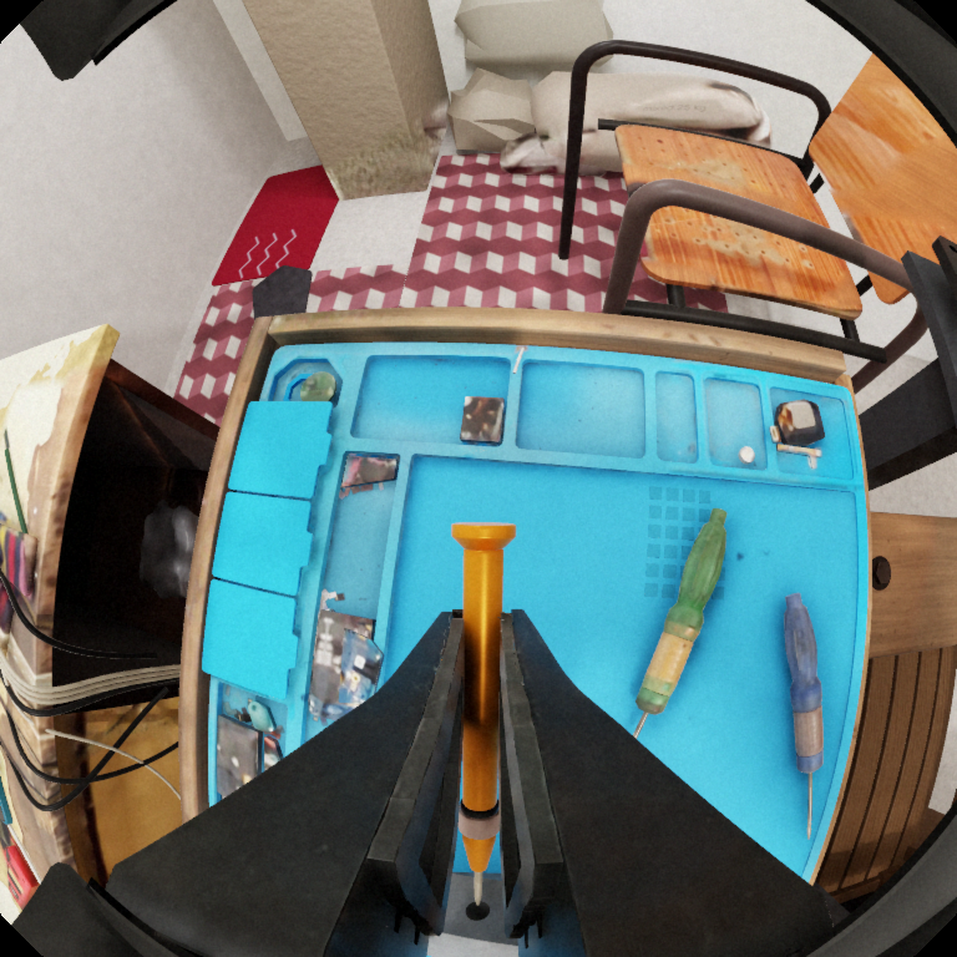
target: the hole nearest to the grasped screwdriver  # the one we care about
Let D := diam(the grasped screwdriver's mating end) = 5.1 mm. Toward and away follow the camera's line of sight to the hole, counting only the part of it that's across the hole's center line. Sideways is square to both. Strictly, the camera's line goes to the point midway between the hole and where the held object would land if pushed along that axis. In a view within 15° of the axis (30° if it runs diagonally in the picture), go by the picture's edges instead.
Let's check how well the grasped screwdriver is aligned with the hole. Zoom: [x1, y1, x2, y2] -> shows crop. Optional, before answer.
[400, 827, 530, 957]
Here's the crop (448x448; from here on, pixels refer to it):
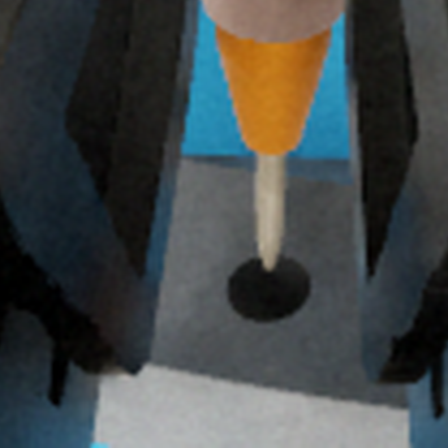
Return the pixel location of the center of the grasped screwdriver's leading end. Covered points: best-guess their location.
(269, 266)
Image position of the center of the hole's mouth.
(268, 288)
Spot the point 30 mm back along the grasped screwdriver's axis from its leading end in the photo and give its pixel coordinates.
(273, 37)
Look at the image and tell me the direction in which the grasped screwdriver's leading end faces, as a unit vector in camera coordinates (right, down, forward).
[-0.01, 1.00, -0.05]
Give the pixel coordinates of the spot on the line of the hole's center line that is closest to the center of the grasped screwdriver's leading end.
(250, 261)
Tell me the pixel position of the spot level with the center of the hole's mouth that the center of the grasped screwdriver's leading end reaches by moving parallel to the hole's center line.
(286, 293)
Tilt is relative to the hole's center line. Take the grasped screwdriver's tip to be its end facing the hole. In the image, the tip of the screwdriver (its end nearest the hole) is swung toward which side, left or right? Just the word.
left
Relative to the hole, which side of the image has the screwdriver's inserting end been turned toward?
Left
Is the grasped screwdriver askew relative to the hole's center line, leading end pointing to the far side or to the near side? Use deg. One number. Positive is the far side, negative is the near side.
-7
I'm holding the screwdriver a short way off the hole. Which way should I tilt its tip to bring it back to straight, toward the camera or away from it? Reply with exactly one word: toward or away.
away
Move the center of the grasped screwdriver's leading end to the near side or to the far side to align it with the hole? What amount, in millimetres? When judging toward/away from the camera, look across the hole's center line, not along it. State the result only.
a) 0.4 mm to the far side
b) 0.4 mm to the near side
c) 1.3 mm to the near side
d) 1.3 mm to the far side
d
